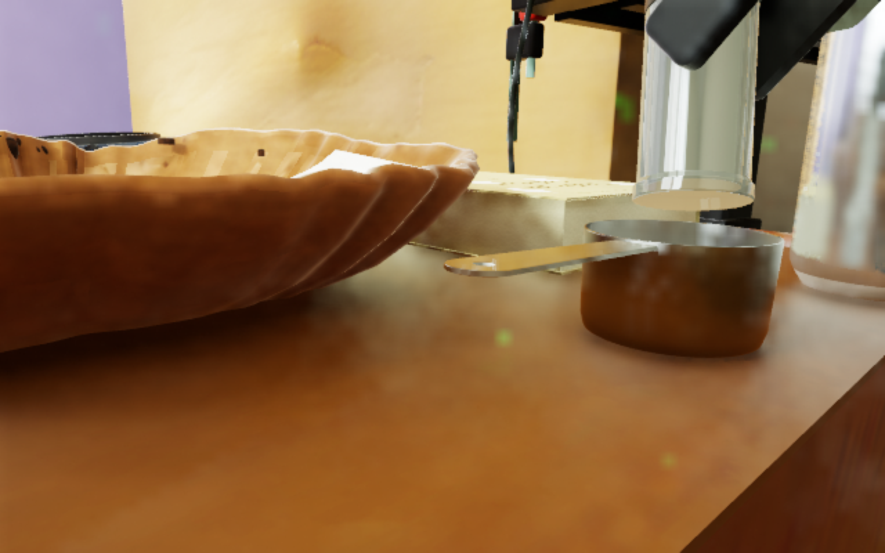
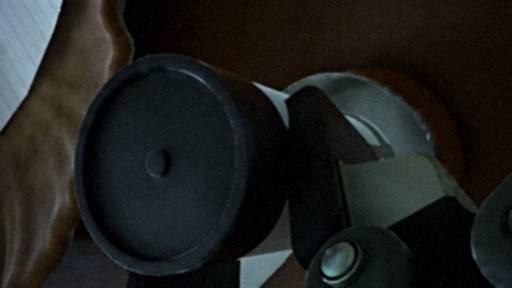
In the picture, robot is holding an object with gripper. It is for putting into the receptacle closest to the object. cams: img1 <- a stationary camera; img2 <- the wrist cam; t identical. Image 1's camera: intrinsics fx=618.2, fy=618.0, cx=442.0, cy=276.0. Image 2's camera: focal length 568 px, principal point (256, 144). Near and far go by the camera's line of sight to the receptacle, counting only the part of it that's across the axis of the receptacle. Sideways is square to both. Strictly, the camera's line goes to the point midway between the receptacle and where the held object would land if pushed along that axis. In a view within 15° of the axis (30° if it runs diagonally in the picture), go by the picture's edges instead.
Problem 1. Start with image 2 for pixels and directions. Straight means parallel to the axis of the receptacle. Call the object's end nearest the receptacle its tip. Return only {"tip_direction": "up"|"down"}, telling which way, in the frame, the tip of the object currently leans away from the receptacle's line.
{"tip_direction": "down"}

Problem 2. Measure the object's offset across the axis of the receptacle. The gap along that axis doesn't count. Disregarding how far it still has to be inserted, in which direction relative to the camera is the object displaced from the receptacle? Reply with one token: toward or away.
toward

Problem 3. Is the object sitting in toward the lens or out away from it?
in

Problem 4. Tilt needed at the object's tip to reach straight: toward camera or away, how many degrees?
Toward, 10°
